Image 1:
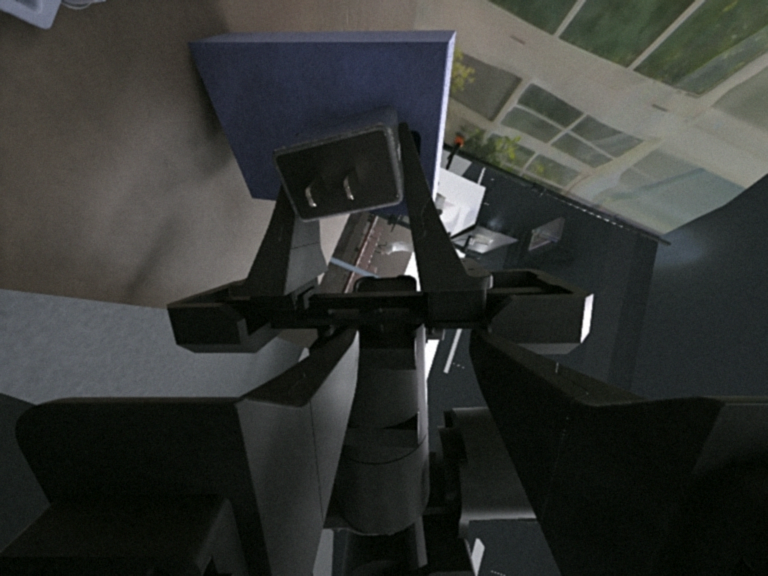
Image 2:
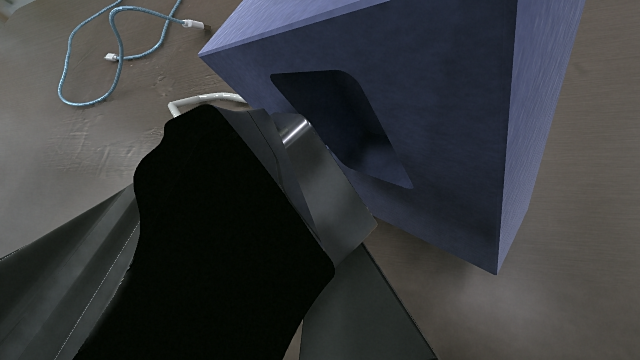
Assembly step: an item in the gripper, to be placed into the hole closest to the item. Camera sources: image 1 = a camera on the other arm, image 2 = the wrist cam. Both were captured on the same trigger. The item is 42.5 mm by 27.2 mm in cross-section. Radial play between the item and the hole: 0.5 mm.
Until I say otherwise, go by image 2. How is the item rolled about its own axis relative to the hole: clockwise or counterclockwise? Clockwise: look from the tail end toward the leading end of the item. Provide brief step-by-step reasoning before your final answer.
Across its leading end, its midline runs from [286, 111] to [356, 210]
Matched to the hole, that would run from [293, 113] to [349, 205]
So it's rolled about 13° counterclockwise
Answer: Counterclockwise
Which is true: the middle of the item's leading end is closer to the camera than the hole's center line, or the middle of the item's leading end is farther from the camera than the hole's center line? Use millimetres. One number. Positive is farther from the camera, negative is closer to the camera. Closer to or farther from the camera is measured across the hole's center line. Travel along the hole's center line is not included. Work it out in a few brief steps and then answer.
Image 2: leading end at [326, 168], hole at [347, 138]
Image 1: leading end at [358, 145], hole at [378, 157]
Let g be the gap along the axis, d the offset away from image 2's camera, and s the offset to the right in image 2
s ≈ -0.2 mm
In image 2 it looks 11.2 mm out along the axis: 0.93 g + 0.37 d = 11.2
In image 1 it looks -11.3 mm across the axis (right is positive): -0.98 d - 0.21 s = -11.3
Solving: g = 7.4 mm, d = 11.6 mm
Answer: 11.6
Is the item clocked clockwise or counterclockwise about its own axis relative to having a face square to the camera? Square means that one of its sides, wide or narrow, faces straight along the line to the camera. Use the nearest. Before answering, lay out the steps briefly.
Across its leading end, its midline runs from [286, 111] to [356, 210]
Square to the camera, that would run from [280, 118] to [372, 218]
So it's rolled about 29° clockwise
Answer: Clockwise
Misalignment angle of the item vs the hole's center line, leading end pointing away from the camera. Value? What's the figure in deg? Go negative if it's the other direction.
1
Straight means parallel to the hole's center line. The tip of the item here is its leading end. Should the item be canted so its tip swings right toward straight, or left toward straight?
Left
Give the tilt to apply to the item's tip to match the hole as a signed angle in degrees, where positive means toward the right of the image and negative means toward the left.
-14°
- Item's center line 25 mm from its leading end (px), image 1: [350, 159]
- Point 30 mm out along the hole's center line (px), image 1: [362, 185]
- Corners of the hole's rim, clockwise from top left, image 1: [336, 126], [421, 131], [418, 186], [343, 179]
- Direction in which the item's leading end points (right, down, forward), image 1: [0.07, -0.62, 0.78]
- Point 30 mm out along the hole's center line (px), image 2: [283, 235]
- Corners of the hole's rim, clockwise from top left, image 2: [264, 74], [351, 68], [416, 191], [345, 167]
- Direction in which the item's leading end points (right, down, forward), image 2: [0.72, -0.67, 0.17]
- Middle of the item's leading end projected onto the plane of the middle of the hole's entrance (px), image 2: [339, 149]
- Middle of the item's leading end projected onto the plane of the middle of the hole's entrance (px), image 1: [363, 139]
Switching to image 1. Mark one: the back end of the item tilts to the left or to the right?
right
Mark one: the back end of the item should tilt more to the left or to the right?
left
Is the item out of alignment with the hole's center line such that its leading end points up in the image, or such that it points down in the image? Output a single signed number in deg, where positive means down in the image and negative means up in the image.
10
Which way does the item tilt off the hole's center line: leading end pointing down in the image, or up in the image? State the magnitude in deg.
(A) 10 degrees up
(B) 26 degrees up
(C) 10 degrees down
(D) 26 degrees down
C
